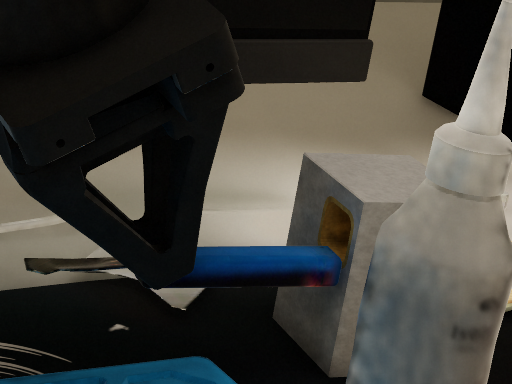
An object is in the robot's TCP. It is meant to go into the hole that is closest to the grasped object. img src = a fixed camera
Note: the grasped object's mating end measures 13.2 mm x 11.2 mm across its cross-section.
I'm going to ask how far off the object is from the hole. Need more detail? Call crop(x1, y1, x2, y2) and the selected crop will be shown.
crop(210, 180, 410, 380)
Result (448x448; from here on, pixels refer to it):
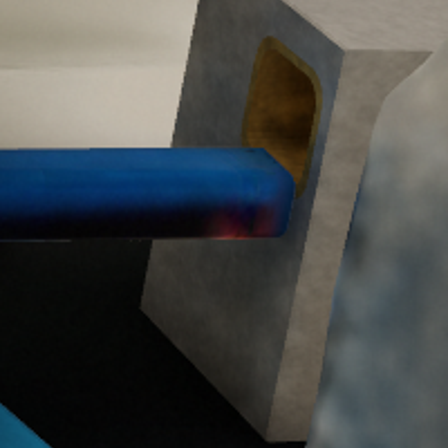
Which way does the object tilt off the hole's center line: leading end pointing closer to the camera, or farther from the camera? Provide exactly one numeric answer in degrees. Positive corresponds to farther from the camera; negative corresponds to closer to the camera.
0.9
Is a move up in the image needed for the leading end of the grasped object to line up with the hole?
yes
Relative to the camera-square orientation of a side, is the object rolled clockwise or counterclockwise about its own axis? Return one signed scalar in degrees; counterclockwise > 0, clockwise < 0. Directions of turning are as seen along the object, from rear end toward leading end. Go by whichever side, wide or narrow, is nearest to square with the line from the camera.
-23.5
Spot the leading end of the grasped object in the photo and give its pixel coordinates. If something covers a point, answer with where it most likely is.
[279, 192]
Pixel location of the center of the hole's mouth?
[281, 114]
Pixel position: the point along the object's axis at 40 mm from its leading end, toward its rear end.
[42, 194]
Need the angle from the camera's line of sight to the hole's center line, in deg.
61.4 deg
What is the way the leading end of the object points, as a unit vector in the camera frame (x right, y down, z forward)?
[0.89, 0.01, 0.45]
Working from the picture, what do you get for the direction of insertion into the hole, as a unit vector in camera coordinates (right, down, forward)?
[0.90, 0.01, 0.43]
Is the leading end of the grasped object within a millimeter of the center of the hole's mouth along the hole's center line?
yes
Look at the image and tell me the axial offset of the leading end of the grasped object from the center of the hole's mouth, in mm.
0.7 mm
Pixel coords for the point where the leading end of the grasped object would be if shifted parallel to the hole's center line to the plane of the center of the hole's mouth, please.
[283, 192]
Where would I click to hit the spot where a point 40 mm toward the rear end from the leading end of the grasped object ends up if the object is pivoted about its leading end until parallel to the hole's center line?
[41, 194]
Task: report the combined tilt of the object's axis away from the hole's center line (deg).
0.9 deg
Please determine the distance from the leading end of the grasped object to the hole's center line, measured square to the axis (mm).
11.8 mm
